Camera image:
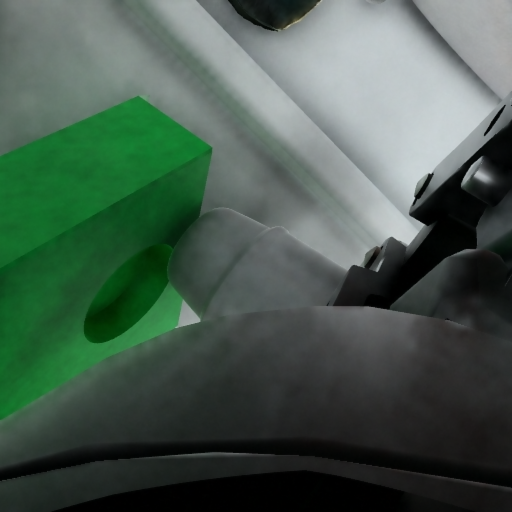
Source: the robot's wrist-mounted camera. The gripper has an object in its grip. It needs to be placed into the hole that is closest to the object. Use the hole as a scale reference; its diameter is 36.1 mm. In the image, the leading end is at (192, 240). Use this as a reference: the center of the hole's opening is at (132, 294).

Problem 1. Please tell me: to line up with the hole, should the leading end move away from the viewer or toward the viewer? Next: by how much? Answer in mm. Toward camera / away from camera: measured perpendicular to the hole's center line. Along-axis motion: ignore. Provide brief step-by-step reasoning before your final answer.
Leading end at (192, 240), hole at (132, 294)
Gap along the axis ≈ 2.6 mm
Pushed straight in, it lands at (185, 235)
Its miss has a component of 3.8 px away from the viewer
Scale that way ≈ 1.38 px/mm
Offset = 3.8 / 1.38 = 2.8 mm
Answer: toward, 2.8 mm
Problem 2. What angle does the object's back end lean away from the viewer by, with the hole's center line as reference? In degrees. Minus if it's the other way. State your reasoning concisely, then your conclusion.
Leading end at (192, 240)
30 mm back along its center line: (269, 299)
If it were straight, that would be at (268, 299)
The difference has a component of 2.3 px away from the viewer
At about 0.87 px/mm, that's 2.3 / 0.87 = 2.6 mm
Its back end leans asin(2.6 / 30) = 5° that way, so its leading end points toward the viewer
Answer: 5
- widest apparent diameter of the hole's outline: 125 px
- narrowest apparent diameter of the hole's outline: 51 px
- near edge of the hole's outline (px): (107, 279)
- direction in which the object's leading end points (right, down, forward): [-0.78, -0.59, 0.22]
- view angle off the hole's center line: 66°
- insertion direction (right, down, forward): [-0.76, -0.57, 0.30]
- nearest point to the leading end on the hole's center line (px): (138, 299)
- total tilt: 5°
